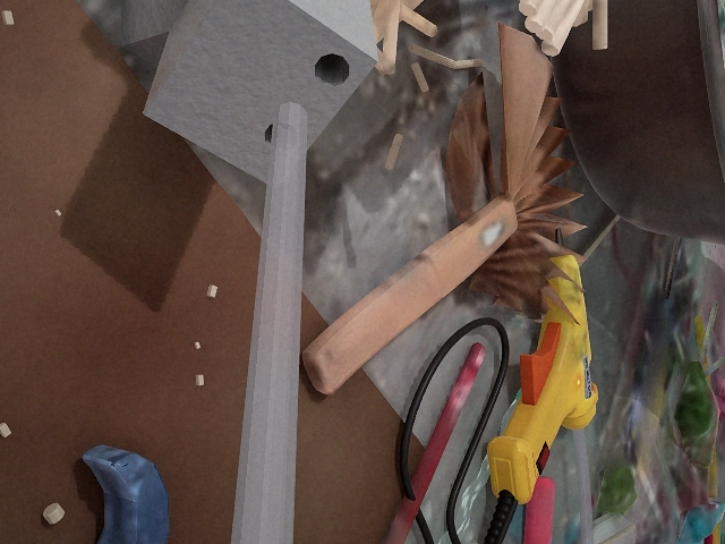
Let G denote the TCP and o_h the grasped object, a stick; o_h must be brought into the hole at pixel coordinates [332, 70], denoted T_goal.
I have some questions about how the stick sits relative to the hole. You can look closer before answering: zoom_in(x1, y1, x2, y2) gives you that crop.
zoom_in(220, 0, 420, 200)
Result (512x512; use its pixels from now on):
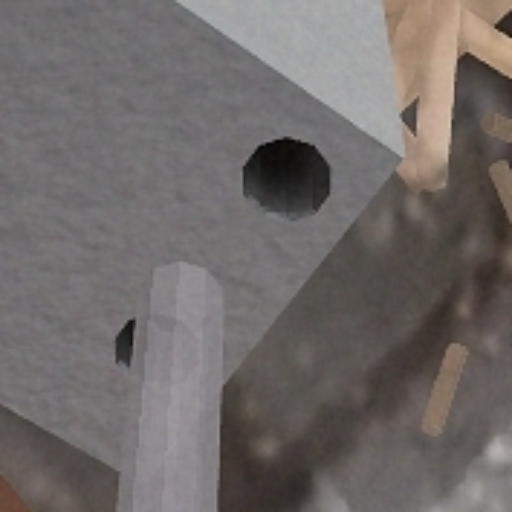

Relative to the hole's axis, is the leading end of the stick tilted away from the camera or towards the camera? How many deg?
0°

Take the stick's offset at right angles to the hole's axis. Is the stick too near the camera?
No

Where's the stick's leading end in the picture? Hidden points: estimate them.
(181, 299)

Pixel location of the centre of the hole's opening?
(286, 180)

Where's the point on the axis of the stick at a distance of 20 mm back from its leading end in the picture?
(172, 435)

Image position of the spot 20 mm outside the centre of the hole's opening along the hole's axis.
(292, 295)

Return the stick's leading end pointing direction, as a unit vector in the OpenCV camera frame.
[-0.04, -0.65, 0.76]

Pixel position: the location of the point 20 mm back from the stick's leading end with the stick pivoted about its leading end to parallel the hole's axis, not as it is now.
(176, 434)

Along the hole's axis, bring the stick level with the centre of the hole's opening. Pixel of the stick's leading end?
(184, 209)

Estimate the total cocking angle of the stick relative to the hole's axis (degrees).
1°

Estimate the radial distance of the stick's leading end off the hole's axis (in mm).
9 mm
